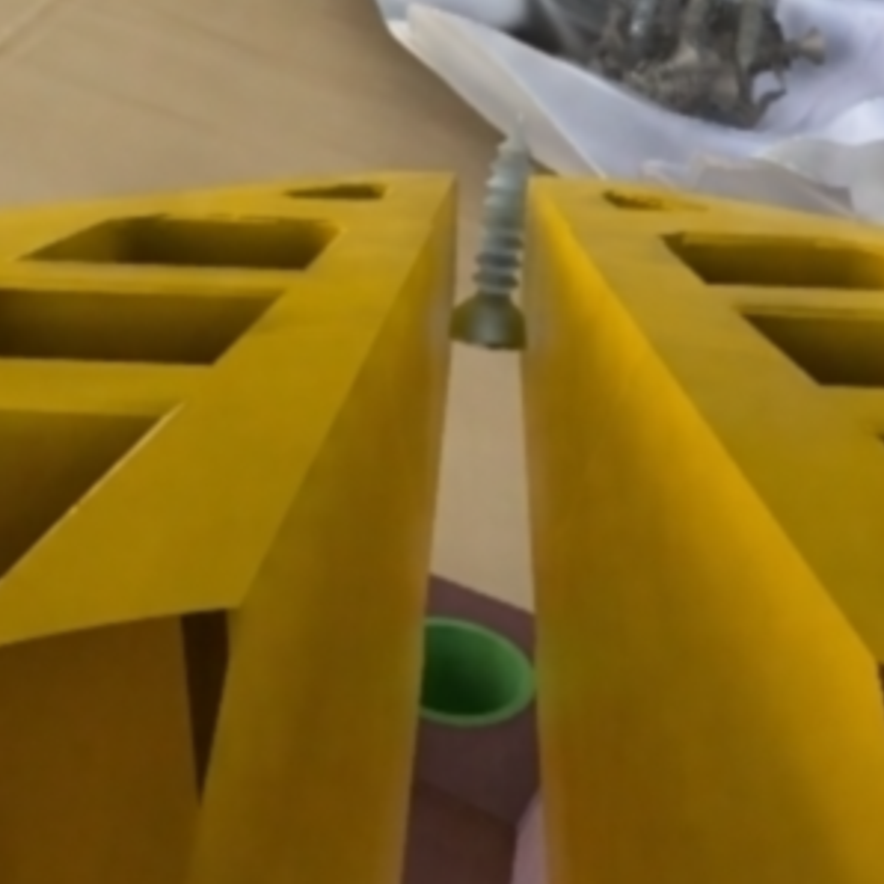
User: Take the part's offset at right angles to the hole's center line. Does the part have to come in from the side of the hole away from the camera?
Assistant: No

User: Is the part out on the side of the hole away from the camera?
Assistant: No

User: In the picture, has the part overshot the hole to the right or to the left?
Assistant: It has overshot to the left.
